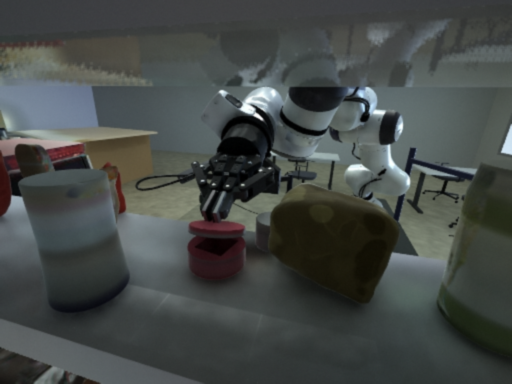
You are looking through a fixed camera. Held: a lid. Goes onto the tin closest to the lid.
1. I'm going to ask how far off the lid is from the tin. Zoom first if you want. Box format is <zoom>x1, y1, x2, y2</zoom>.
<zoom>140, 170, 260, 290</zoom>
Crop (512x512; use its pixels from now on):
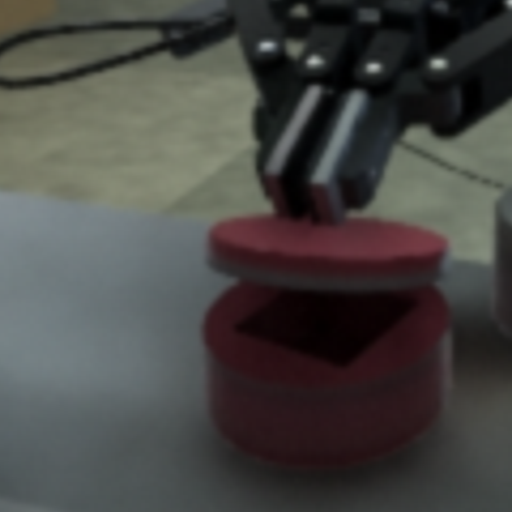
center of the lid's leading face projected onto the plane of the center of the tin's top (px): [330, 302]
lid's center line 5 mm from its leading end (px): [330, 245]
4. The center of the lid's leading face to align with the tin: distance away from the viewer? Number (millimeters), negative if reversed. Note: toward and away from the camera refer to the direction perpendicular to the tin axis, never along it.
-6.5
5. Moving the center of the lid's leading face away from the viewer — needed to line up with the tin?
no
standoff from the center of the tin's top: 12.1 mm
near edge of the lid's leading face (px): [334, 291]
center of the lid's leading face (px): [329, 263]
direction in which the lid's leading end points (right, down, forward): [-0.08, 1.00, 0.02]
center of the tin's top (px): [328, 314]
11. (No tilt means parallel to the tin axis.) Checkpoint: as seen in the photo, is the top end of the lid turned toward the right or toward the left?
right
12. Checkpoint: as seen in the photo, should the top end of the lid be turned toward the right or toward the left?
left
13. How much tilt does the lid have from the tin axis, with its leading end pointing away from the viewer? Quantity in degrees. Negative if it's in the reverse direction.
-17
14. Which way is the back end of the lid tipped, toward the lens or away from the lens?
Away from the lens
